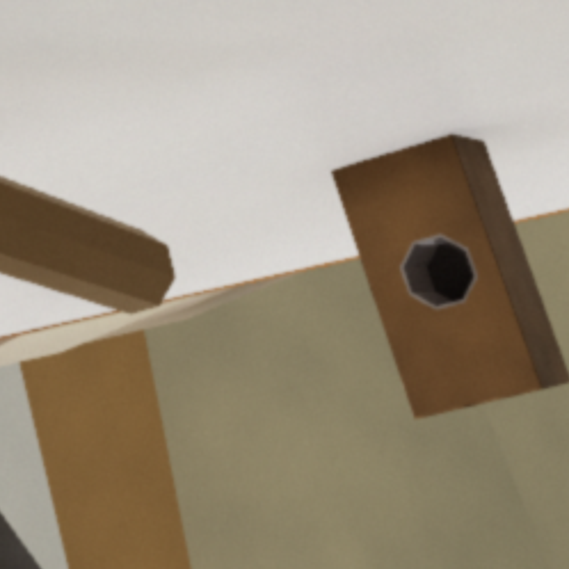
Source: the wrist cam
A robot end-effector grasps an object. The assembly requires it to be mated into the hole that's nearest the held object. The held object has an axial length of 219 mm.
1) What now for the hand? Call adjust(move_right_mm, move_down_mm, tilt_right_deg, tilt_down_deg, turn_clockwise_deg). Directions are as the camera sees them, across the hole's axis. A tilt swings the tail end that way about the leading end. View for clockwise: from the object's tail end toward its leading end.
adjust(3.2, 0.4, 6, 9, 0)
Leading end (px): (136, 272)
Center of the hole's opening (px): (438, 271)
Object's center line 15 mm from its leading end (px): (70, 248)
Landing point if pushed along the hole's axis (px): (417, 269)
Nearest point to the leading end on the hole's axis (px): (165, 276)
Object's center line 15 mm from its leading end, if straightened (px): (84, 272)
